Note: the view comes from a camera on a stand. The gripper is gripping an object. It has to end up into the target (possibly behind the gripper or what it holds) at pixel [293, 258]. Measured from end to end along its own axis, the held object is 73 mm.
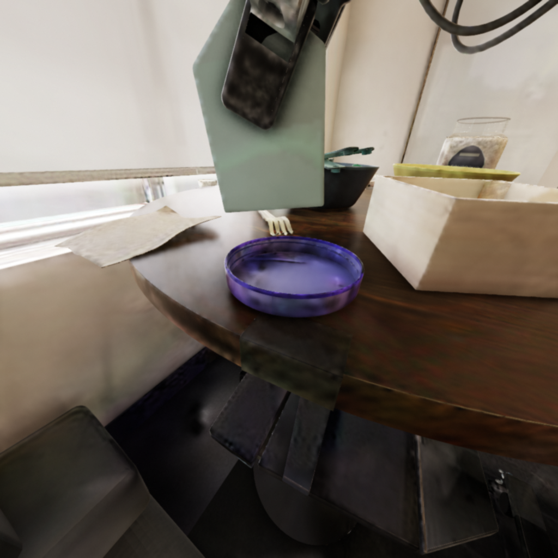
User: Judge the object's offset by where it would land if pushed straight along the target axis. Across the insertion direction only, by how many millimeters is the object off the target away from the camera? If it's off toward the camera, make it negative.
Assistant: -6 mm
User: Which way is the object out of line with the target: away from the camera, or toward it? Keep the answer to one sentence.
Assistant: It is out of line toward the camera.
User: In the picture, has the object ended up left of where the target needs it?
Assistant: Yes
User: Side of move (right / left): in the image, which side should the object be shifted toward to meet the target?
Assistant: Right
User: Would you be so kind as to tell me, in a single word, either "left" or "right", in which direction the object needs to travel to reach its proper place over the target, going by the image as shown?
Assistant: right
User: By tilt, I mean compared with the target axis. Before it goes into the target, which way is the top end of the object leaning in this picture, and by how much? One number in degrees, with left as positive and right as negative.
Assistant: 7.3°
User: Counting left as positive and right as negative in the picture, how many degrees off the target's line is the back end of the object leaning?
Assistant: 7.3°
